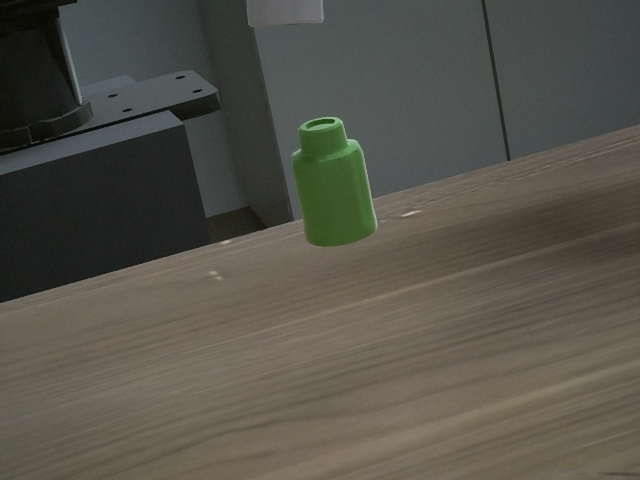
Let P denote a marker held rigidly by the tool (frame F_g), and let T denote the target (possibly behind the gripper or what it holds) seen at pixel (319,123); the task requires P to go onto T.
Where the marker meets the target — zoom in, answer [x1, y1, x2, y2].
[180, 0, 400, 220]
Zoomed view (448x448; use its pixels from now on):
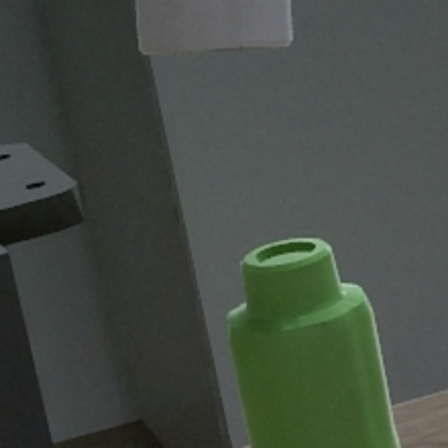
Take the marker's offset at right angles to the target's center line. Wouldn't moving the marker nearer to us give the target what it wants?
Yes
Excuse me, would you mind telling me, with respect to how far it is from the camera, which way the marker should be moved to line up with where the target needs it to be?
Nearer the camera
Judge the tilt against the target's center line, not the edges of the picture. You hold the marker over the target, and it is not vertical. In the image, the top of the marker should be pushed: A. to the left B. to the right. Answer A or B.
A
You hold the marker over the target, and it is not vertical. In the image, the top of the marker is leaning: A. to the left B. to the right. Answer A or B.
B
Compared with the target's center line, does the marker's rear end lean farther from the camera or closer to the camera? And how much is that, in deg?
Farther, 14°
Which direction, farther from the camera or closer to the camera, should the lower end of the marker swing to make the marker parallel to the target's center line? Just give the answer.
Farther
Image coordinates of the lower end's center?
[216, 50]
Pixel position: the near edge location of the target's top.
[287, 264]
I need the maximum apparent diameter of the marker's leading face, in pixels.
154 px
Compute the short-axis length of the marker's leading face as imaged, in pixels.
3 px
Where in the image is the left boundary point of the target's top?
[238, 261]
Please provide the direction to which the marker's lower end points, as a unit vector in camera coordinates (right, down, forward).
[0.06, 0.99, 0.11]
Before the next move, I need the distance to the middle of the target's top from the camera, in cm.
39.6 cm
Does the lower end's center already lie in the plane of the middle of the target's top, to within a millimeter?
No
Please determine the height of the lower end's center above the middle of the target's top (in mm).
24 mm
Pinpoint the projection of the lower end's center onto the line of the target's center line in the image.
[243, 47]
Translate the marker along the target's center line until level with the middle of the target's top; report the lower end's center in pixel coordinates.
[257, 254]
